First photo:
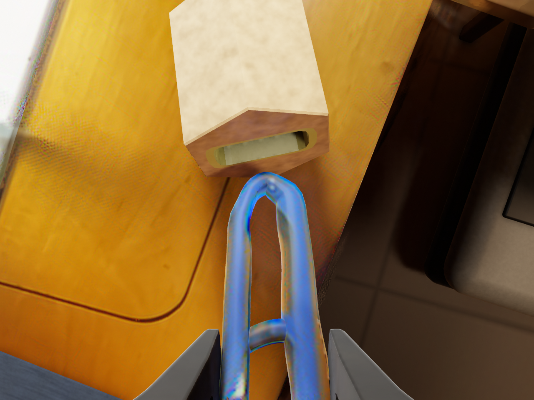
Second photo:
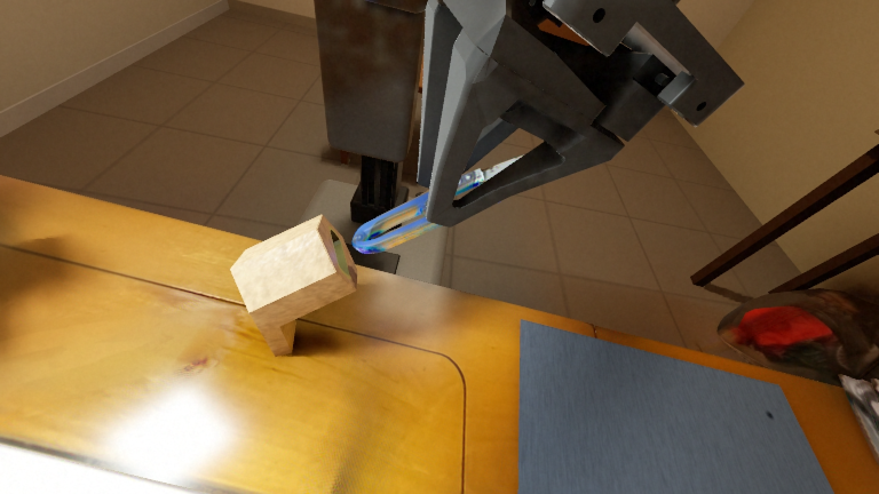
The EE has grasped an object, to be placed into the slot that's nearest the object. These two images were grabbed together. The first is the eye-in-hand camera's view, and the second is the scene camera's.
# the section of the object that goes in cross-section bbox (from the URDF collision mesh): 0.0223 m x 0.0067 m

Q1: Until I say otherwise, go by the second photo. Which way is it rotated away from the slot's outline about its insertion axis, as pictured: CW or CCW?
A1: CW
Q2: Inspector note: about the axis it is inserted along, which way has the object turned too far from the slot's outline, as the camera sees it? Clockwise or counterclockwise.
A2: clockwise
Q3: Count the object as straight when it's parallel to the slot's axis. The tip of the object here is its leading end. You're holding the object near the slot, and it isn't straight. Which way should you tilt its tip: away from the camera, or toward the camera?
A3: toward
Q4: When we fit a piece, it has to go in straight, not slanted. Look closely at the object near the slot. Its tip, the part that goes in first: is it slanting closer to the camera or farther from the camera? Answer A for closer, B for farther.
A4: B
